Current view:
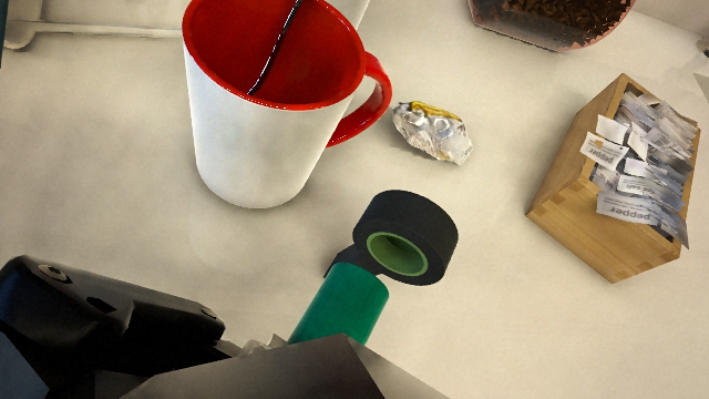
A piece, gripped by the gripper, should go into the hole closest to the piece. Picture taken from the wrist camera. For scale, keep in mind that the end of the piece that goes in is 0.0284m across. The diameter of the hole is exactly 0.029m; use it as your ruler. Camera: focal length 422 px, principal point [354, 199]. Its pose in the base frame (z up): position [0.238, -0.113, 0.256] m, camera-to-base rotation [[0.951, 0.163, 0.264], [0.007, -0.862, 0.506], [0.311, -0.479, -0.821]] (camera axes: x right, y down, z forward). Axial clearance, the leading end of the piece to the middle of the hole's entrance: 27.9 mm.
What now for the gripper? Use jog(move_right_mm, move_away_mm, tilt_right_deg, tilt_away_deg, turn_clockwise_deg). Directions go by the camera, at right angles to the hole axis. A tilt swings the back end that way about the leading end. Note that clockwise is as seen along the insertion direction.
jog(8.7, 11.9, 0, -3, 0)

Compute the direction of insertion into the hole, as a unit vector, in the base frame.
[0.47, 0.88, 0.00]

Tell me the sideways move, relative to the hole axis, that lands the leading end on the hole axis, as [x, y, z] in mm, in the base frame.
[9.2, -4.9, -10.5]

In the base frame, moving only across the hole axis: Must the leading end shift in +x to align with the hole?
yes

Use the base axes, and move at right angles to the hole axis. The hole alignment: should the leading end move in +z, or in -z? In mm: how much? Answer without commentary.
10.5 mm -z

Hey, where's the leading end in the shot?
[361, 281]

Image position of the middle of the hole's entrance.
[396, 254]

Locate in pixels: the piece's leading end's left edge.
[333, 265]

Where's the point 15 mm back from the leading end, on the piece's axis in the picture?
[344, 310]

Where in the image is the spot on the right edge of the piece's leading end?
[389, 297]

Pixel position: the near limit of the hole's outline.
[404, 241]

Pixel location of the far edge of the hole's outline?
[389, 267]

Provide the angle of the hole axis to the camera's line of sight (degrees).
58.7

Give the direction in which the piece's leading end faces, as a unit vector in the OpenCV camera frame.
[0.47, -0.72, 0.52]

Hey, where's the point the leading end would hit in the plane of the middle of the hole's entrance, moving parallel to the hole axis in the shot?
[386, 234]
